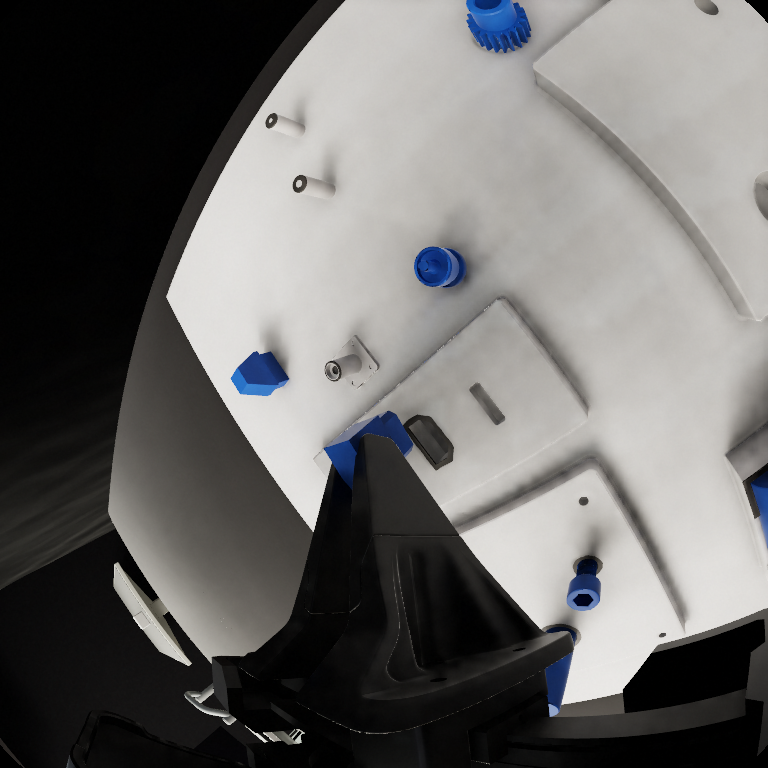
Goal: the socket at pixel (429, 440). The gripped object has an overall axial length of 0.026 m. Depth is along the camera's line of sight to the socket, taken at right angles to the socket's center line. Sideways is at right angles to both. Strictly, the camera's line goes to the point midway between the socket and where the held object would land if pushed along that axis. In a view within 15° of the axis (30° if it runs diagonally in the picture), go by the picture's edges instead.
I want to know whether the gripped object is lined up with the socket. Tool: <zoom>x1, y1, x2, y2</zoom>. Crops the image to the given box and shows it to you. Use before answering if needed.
<zoom>340, 350, 510, 520</zoom>
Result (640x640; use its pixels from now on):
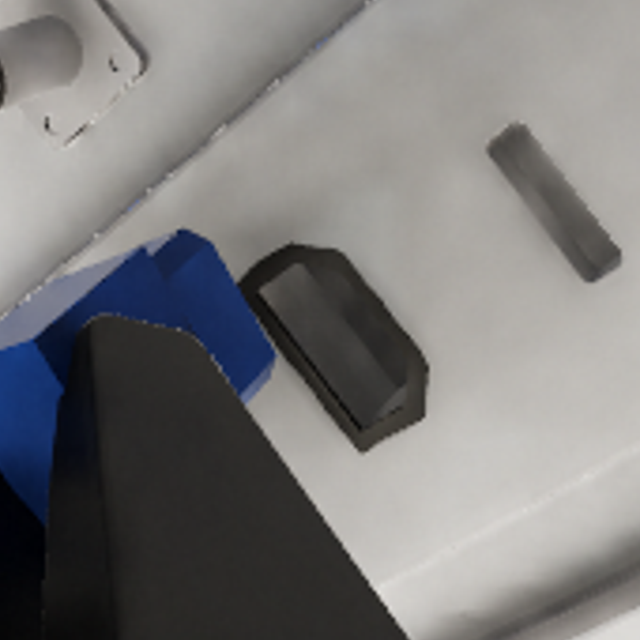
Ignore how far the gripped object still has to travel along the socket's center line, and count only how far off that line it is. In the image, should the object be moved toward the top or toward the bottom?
Bottom
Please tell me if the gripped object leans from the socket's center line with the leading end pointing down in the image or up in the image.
up
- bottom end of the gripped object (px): [212, 309]
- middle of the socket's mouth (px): [338, 341]
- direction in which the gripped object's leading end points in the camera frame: [0.52, -0.39, 0.76]
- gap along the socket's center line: 15.0 mm
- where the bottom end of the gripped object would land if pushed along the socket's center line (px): [280, 256]
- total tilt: 9°
